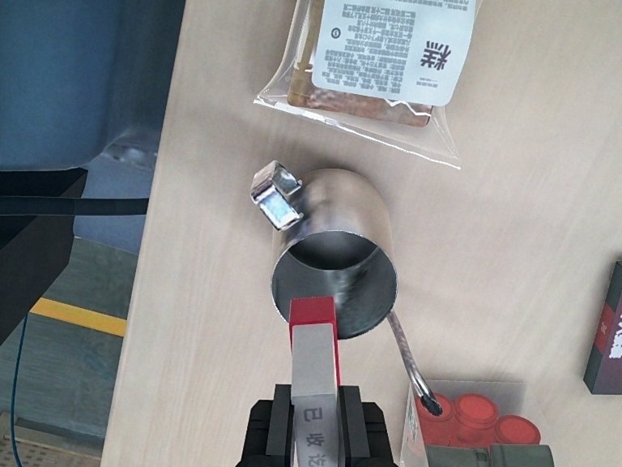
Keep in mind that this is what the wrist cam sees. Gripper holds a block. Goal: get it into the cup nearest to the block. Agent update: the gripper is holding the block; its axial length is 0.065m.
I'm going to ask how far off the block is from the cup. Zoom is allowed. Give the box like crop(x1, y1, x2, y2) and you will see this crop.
crop(180, 87, 560, 467)
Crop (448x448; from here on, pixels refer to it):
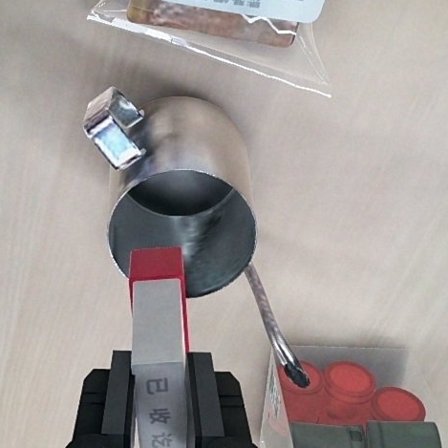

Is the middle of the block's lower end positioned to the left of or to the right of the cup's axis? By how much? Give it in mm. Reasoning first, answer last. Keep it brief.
Leading end at (160, 297), cup at (182, 237)
Gap along the axis ≈ 47.9 mm
Pushed straight in, it lands at (160, 229)
Its miss has a component of 21.1 px to the left
Scale that way ≈ 2.4 px/mm
Offset = 21.1 / 2.4 = 8.8 mm
Answer: Left, 8.8 mm

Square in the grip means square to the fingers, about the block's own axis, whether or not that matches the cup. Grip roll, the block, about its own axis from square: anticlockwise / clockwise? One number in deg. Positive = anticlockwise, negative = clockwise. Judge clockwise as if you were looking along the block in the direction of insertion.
6

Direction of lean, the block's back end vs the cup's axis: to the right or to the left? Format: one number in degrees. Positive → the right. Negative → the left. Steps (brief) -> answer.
Leading end at (160, 297)
50 mm back along its center line: (161, 382)
If it were straight, that would be at (159, 400)
The difference has a component of 2.9 px to the right
At about 3.51 px/mm, that's 2.9 / 3.51 = 0.8 mm
Its back end leans asin(0.8 / 50) = 1° that way, so its leading end points to the left
Answer: 1

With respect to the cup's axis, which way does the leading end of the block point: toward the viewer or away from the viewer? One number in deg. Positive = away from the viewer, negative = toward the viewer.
7

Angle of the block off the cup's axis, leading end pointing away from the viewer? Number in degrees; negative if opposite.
7

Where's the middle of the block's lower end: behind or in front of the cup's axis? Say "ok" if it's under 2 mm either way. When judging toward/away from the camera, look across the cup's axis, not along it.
In front
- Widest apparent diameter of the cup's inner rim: 147 px
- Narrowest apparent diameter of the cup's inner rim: 126 px
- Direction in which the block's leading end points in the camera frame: [0.00, -0.31, 0.95]
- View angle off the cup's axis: 31°
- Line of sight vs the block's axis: 28°
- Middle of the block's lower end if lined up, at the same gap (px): (185, 306)
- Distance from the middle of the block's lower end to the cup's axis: 9.7 mm
